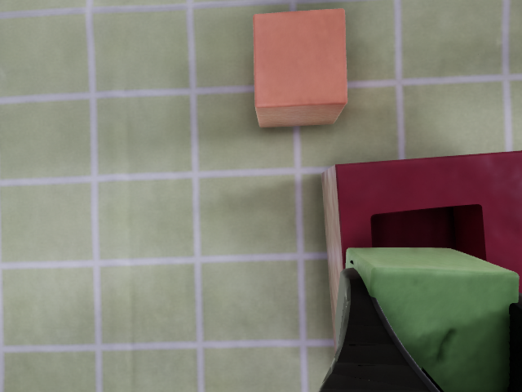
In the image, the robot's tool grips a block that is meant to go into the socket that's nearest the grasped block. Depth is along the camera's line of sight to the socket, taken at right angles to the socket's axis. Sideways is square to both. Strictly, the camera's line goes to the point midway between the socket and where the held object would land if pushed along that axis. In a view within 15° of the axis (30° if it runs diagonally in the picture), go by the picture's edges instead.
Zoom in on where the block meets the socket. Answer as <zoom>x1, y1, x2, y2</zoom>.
<zoom>210, 82, 520, 392</zoom>
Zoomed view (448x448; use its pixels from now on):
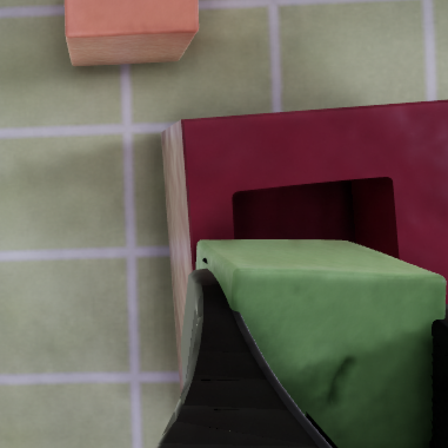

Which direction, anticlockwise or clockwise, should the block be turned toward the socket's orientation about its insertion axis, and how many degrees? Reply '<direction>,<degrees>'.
anticlockwise,6

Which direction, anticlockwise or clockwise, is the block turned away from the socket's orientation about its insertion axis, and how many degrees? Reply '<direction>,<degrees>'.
clockwise,6

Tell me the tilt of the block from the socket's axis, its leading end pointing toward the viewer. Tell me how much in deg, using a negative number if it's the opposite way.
0

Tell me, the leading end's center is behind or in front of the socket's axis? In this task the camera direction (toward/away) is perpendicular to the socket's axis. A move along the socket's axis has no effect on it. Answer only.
in front

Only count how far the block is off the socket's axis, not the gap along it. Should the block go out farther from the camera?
Yes
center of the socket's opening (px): [316, 261]
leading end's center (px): [270, 314]
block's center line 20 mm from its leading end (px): [305, 341]
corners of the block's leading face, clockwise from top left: [195, 235], [351, 240], [347, 394], [191, 387]
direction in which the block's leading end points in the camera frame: [0.04, 0.02, 1.00]
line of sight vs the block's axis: 22°
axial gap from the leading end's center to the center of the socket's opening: 4.8 mm
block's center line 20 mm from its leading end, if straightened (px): [305, 340]
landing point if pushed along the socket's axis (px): [264, 308]
